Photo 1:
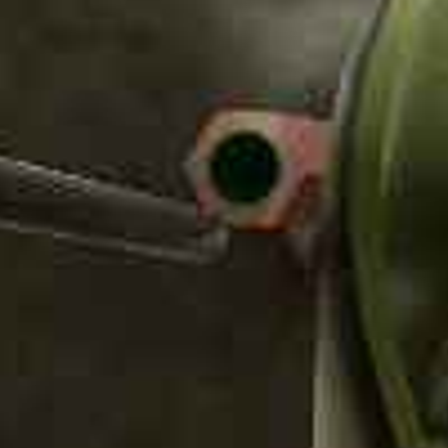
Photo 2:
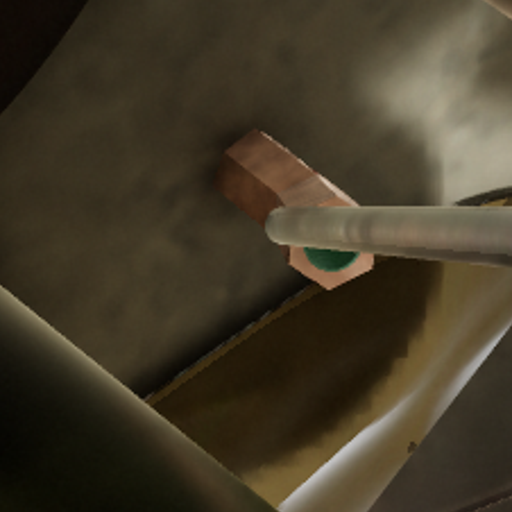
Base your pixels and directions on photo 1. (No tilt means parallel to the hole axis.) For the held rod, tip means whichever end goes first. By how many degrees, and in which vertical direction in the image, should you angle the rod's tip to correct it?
9° up

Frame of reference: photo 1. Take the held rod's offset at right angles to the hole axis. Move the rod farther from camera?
No

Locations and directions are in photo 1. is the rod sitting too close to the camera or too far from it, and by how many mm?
too far from the camera, 3.4 mm

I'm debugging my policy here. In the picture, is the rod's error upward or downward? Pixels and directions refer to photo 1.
Downward

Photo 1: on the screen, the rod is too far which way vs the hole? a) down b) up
a

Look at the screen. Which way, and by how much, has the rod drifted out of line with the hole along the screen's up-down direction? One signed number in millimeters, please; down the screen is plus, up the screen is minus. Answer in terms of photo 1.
+8.5 mm

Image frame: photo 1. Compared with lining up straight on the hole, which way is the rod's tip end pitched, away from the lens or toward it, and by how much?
Toward the lens, 7°

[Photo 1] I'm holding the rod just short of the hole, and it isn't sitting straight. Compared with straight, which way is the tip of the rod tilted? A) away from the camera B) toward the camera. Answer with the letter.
B
